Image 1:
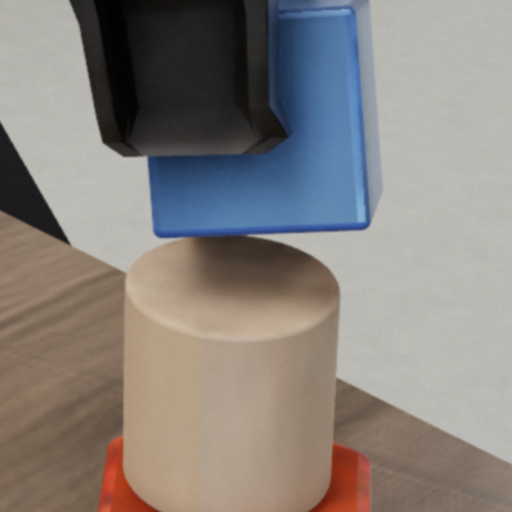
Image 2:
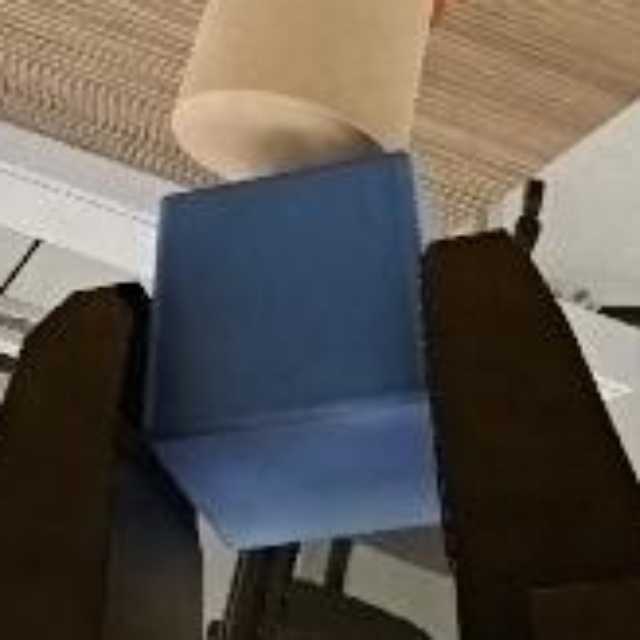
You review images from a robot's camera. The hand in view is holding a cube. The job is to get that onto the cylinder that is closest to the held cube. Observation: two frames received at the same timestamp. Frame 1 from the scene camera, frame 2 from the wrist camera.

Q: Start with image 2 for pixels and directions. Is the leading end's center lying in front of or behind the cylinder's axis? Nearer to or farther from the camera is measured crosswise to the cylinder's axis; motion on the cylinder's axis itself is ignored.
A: Behind

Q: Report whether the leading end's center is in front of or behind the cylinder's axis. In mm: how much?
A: 2.6 mm behind

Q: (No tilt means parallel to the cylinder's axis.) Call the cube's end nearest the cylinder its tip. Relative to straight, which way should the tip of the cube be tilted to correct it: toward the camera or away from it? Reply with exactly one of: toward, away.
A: toward

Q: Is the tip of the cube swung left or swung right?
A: It's swung left.

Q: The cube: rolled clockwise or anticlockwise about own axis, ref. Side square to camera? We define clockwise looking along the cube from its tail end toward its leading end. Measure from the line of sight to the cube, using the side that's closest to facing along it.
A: Anticlockwise
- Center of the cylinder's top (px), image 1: (231, 282)
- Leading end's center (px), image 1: (272, 217)
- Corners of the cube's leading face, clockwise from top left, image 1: (184, 205), (384, 196), (371, 231), (152, 240)
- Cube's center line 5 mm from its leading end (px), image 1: (269, 180)
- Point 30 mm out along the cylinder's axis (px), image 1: (239, 79)
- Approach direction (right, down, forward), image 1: [0.03, 0.92, 0.39]
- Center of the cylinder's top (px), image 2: (283, 155)
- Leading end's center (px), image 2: (312, 238)
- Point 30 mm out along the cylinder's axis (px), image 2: (218, 406)
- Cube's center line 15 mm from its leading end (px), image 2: (317, 355)
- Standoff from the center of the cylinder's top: 8.2 mm
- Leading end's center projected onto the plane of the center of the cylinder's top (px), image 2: (327, 175)
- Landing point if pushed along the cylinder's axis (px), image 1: (269, 270)

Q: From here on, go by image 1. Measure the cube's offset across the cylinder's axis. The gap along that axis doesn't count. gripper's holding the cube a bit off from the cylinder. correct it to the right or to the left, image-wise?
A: to the left

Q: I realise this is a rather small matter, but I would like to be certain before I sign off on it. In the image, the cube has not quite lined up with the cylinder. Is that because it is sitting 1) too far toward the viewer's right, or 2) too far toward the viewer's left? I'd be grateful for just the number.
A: 1
